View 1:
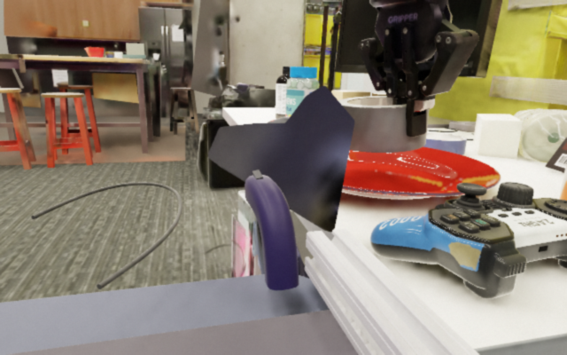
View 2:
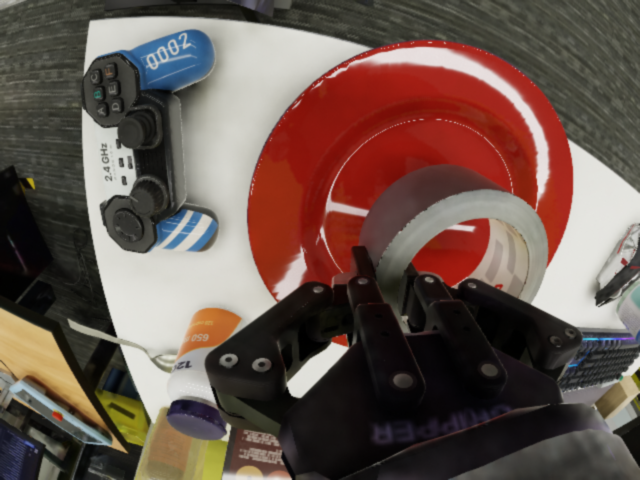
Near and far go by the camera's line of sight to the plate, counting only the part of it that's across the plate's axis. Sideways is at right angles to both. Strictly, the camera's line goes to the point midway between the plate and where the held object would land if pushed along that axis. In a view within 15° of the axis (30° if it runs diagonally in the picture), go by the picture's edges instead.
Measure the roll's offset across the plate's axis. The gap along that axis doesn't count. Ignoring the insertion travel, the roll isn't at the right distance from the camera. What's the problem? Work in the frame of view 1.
It's too close to the camera.

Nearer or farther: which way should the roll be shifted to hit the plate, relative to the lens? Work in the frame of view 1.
Farther

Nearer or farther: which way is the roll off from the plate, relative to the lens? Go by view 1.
Nearer

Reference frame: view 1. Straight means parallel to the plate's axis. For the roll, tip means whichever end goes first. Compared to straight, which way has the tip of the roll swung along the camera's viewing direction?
Away from the camera

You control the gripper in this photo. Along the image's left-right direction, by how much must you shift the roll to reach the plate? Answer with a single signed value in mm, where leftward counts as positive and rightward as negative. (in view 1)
-2.5 mm

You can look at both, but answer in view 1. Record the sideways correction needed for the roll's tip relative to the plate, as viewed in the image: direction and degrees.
Left, 4°
